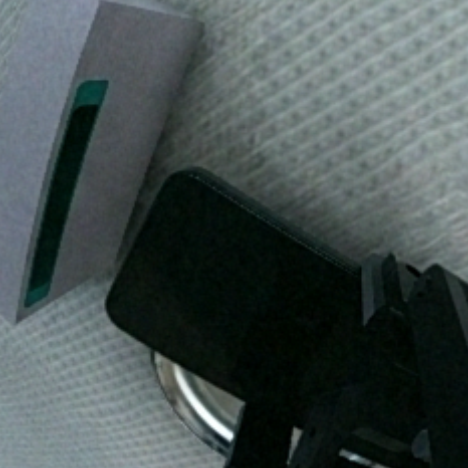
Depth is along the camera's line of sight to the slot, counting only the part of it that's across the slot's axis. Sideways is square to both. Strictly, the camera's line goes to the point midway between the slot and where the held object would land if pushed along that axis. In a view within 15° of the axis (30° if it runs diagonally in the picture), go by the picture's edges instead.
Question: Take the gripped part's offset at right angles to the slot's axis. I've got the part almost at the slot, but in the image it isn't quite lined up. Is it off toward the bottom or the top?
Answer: top

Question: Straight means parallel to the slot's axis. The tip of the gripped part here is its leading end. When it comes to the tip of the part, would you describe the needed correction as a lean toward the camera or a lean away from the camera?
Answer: Away

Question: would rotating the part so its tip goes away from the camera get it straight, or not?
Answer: yes

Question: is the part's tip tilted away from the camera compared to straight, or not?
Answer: no
